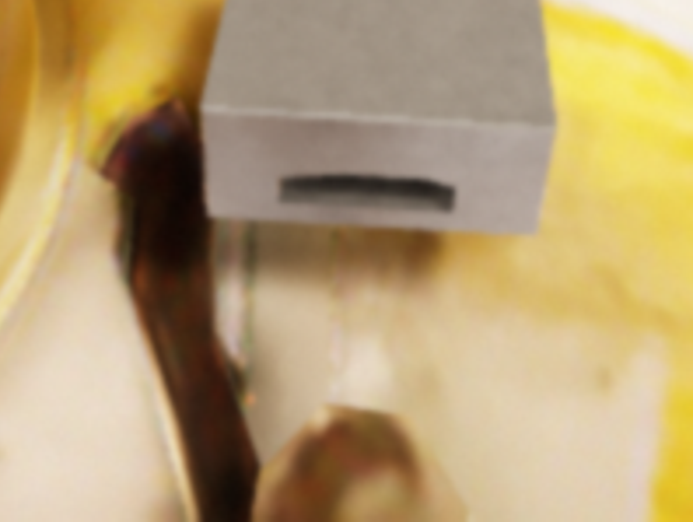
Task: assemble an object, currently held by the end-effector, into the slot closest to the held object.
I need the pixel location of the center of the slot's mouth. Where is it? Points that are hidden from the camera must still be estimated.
[366, 191]
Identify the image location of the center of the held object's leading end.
[362, 415]
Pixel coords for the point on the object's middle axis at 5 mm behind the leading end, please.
[361, 463]
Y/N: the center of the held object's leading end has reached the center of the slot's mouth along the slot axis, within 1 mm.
no
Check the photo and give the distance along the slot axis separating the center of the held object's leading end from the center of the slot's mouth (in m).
0.0225
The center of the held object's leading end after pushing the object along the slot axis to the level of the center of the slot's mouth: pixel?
[374, 186]
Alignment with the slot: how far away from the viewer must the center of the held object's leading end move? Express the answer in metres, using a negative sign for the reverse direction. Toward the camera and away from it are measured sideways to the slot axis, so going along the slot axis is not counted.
0.0009
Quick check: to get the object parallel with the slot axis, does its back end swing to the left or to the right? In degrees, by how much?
1 deg left
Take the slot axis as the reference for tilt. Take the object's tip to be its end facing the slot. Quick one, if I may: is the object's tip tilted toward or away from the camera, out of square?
Away
